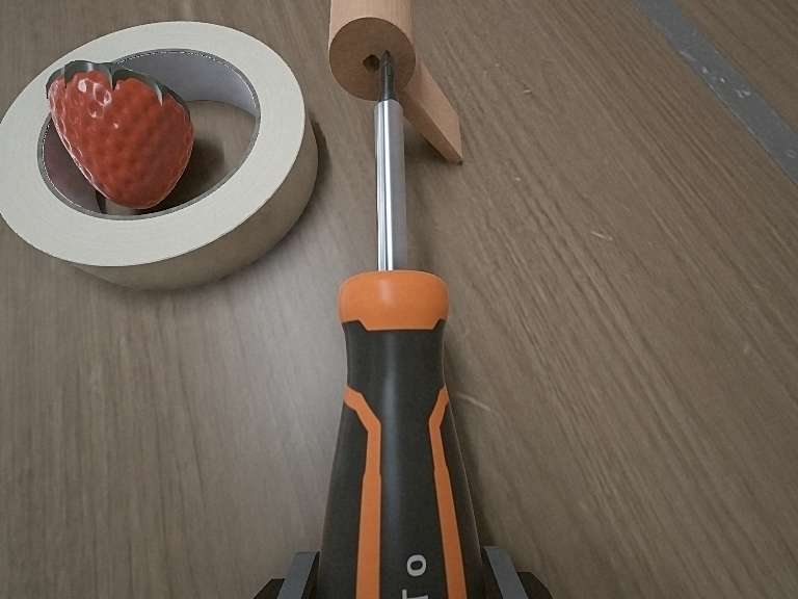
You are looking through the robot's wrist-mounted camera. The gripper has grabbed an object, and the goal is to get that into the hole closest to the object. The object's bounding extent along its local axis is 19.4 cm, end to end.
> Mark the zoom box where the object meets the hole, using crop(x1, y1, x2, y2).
crop(300, 0, 470, 170)
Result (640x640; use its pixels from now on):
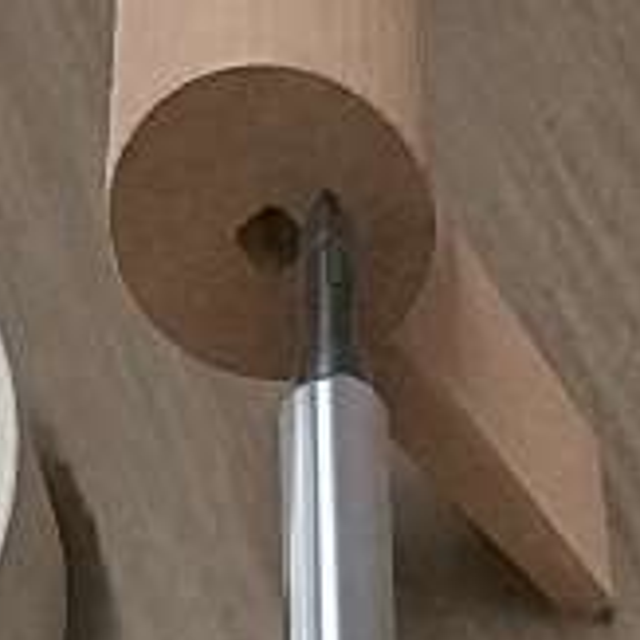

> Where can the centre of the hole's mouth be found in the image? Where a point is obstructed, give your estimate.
(272, 241)

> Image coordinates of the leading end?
(327, 195)

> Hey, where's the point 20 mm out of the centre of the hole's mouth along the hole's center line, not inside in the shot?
(271, 425)

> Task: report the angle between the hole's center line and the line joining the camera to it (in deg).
37.0°

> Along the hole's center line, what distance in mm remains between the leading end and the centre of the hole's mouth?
1.2 mm

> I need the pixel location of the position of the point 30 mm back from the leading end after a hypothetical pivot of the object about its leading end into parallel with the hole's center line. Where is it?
(332, 490)

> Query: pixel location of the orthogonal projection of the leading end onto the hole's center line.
(272, 251)

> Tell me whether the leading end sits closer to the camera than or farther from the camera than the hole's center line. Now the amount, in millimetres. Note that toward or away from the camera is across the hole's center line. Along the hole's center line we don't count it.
closer, 4.8 mm

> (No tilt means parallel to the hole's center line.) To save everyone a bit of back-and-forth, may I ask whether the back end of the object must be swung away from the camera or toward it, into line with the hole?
Toward
